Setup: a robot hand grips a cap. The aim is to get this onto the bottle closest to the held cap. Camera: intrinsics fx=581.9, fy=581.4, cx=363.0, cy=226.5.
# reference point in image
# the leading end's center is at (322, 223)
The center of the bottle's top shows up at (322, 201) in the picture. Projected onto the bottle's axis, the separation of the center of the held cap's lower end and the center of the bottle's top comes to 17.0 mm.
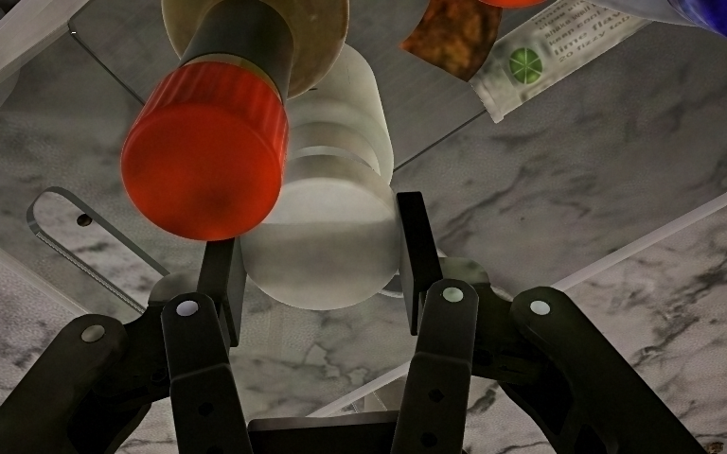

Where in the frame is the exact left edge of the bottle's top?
(258, 202)

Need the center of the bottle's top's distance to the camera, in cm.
19.1 cm

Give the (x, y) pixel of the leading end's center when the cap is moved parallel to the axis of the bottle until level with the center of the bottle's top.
(321, 193)

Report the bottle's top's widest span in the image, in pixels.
125 px

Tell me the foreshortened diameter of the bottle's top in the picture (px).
105 px

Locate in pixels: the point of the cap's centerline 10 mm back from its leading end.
(322, 242)

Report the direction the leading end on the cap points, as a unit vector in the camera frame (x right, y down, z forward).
[-0.07, -0.57, 0.82]

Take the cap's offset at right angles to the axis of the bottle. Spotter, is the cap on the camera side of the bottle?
Yes

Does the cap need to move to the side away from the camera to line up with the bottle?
Yes
